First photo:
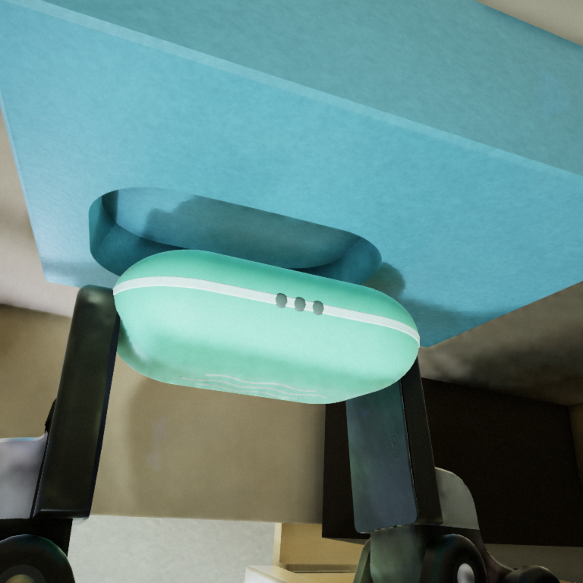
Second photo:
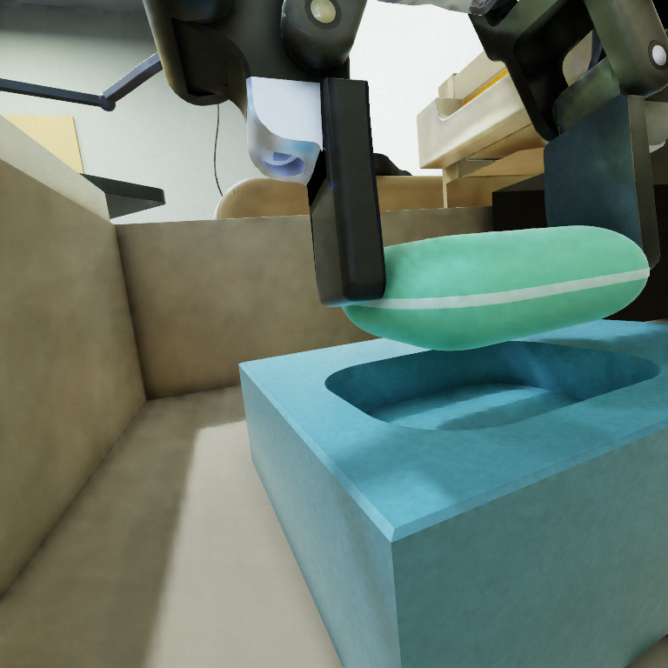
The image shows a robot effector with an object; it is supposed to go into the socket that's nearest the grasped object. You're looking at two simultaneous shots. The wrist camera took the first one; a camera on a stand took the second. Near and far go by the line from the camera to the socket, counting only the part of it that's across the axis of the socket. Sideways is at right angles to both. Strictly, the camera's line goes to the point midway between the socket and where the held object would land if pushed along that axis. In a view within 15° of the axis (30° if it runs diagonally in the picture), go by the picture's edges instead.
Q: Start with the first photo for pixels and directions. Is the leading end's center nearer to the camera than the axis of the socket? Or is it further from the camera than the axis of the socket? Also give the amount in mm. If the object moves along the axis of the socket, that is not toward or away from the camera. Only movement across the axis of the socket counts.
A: 3.1 mm nearer

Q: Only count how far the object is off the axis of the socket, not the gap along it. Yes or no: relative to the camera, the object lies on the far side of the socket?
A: No

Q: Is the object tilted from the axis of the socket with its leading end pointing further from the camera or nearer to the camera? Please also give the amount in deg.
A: 1° nearer

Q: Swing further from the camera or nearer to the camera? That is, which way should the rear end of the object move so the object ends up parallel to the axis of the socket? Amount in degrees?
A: 1° nearer

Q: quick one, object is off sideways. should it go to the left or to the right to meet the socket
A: to the left

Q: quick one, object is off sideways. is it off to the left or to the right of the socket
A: to the right

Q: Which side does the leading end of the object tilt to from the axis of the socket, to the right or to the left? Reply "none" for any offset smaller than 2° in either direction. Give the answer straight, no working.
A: none

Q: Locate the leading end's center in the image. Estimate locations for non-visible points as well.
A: (266, 289)

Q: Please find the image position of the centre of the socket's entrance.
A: (234, 262)

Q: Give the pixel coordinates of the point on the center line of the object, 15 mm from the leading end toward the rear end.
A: (259, 357)

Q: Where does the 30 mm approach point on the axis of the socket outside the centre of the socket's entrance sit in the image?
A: (219, 394)

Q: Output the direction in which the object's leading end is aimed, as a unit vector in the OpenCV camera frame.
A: [0.08, -0.93, 0.37]

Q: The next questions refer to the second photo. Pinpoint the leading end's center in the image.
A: (482, 330)

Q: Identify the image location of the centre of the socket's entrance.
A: (476, 369)

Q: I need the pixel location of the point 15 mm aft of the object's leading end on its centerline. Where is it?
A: (480, 264)

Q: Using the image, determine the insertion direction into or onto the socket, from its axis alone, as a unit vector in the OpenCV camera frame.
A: [0.10, 0.98, 0.15]

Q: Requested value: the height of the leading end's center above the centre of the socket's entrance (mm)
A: 7.2

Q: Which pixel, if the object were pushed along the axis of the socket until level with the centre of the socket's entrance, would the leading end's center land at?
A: (483, 360)

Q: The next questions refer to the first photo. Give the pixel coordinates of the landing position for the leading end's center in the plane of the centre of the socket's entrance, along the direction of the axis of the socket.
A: (269, 259)
